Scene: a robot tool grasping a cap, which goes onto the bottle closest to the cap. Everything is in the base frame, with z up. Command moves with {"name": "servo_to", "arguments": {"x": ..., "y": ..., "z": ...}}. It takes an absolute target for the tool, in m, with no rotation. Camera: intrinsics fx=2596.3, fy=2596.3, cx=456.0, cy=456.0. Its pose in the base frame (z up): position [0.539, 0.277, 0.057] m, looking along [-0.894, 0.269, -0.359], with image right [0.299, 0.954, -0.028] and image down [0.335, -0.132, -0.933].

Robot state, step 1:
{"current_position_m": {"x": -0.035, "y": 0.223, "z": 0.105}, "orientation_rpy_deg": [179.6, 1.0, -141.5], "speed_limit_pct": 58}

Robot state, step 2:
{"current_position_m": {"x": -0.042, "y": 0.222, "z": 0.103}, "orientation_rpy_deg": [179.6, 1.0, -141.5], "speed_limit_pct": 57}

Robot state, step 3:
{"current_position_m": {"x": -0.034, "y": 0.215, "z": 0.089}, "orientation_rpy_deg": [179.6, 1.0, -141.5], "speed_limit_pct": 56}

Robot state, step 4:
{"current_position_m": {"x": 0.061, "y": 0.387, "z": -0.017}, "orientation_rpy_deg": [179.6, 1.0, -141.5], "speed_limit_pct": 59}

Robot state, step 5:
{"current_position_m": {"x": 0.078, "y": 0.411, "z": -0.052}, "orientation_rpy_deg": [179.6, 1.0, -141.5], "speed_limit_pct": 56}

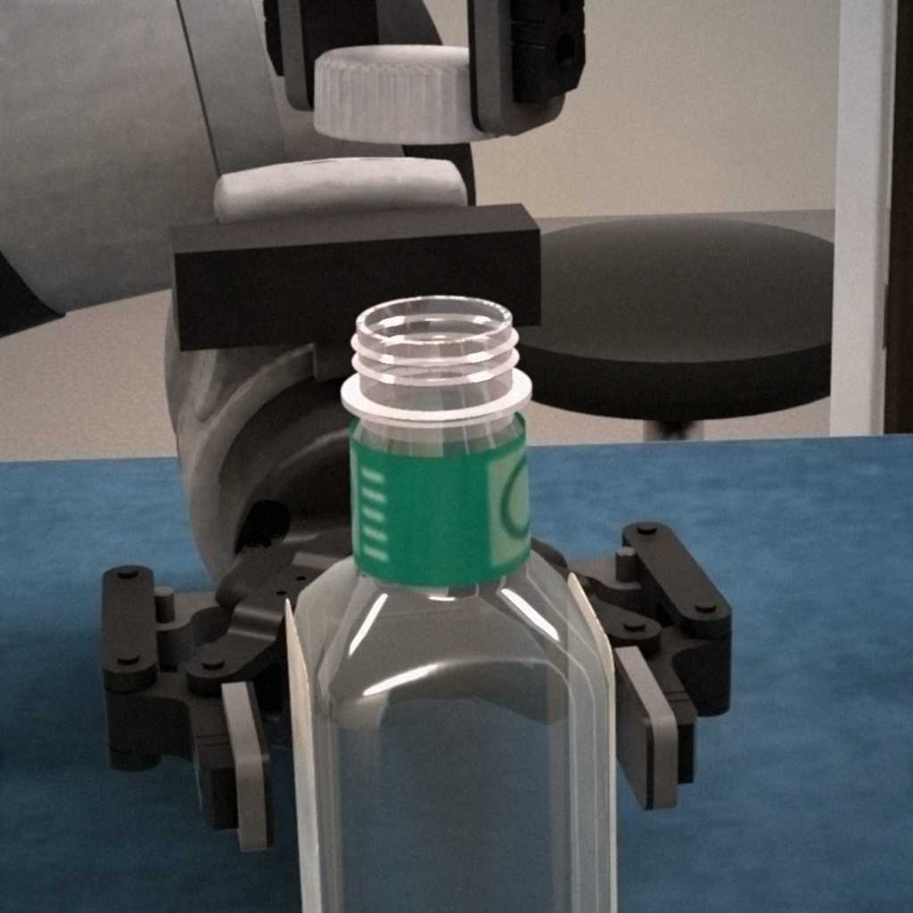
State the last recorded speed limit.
56%
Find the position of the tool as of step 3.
{"x": -0.034, "y": 0.215, "z": 0.089}
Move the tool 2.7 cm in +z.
{"name": "servo_to", "arguments": {"x": 0.078, "y": 0.411, "z": -0.025}}
